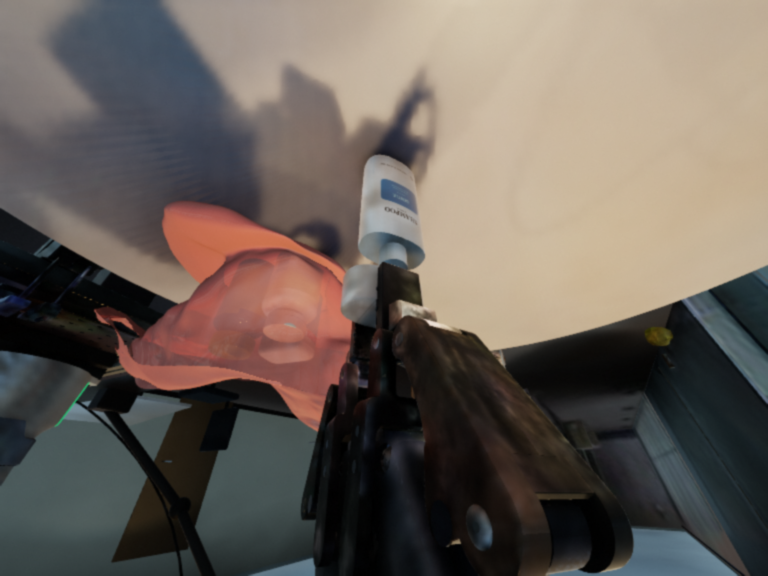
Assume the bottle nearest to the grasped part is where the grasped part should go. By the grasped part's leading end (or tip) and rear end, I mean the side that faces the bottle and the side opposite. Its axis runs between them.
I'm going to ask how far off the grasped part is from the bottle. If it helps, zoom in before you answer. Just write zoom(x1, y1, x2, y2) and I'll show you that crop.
zoom(310, 220, 430, 340)
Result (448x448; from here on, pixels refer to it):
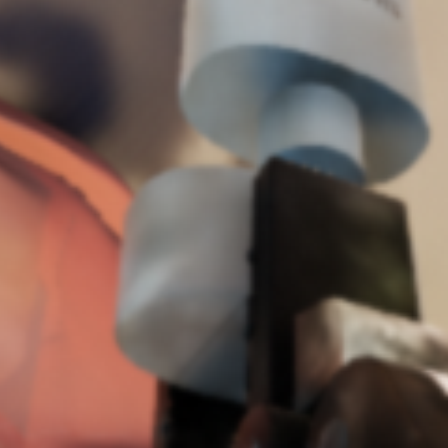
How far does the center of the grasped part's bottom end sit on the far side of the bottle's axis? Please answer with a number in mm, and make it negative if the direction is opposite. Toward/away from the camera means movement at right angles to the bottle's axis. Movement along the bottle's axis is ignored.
-5.9
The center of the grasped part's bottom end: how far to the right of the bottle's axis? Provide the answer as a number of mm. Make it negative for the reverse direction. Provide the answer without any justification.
-5.8
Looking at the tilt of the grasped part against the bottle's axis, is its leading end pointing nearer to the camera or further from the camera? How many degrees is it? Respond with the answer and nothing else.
0°
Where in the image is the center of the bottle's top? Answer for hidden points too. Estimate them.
[309, 183]
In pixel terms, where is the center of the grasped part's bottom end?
[274, 243]
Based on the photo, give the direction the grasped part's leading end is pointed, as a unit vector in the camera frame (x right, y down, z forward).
[-0.02, -0.79, 0.61]
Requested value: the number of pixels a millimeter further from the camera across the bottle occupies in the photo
4.1
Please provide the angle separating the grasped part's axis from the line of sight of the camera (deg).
52°
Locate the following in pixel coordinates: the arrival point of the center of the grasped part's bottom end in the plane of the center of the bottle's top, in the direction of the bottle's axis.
[273, 159]
